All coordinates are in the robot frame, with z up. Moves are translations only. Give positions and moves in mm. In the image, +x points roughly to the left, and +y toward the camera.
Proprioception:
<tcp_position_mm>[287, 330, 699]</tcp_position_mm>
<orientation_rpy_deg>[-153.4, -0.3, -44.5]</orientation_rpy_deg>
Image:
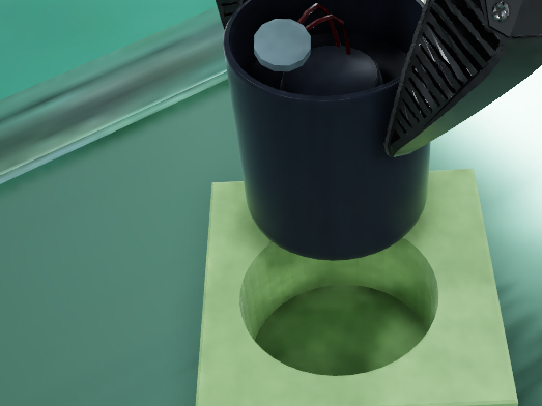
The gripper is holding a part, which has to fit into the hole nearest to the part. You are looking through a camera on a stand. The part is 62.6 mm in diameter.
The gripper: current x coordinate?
287

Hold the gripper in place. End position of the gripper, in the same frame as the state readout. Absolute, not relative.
[287, 330, 699]
